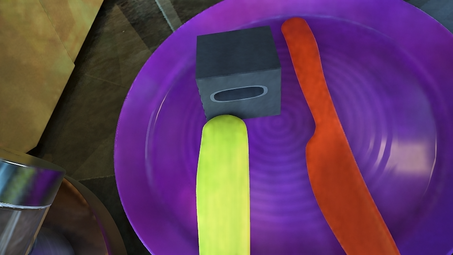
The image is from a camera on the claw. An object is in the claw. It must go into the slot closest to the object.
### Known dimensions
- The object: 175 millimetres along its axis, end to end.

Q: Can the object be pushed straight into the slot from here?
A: No. Tilt the object's back end 5.3° further from the camera, pivoting on its leading end. Move the object 7.5 mm to the right and 11.8 mm nearer to the camera. Then push it straight in.
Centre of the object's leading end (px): [223, 116]
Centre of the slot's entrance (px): [238, 94]
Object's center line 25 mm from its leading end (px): [224, 159]
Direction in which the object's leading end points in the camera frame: [-0.02, -0.69, 0.72]
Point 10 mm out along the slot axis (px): [240, 111]

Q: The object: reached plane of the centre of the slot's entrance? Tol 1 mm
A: Yes
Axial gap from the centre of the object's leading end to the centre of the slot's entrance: 0.7 mm
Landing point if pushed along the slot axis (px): [223, 115]
